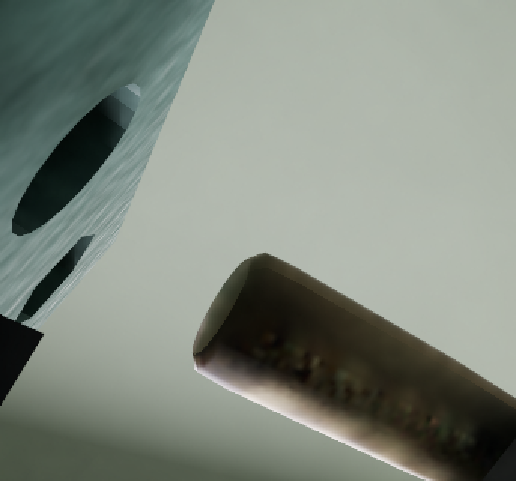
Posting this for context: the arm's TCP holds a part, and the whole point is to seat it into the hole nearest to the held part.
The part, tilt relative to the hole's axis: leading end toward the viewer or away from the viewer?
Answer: Toward

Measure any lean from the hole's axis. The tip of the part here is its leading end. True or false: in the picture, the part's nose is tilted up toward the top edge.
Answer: False

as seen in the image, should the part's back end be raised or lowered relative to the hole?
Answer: it should be lowered.

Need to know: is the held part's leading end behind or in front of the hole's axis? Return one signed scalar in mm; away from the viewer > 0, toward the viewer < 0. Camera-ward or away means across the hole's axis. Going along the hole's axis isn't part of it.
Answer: +2.2

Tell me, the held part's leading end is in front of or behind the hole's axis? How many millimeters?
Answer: Behind, 2.2 mm

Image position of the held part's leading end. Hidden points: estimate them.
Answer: (221, 304)

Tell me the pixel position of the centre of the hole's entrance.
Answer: (81, 159)

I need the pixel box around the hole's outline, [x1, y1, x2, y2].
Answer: [11, 84, 140, 236]

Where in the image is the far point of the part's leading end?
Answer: (213, 297)

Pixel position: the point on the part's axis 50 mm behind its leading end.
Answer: (425, 411)

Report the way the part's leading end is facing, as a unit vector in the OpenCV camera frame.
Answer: [-0.78, -0.51, -0.36]

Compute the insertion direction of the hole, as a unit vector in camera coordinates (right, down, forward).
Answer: [-0.78, -0.58, -0.25]

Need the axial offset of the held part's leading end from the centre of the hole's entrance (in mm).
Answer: 33.5 mm

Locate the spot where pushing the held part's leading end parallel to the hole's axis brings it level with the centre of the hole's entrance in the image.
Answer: (54, 197)
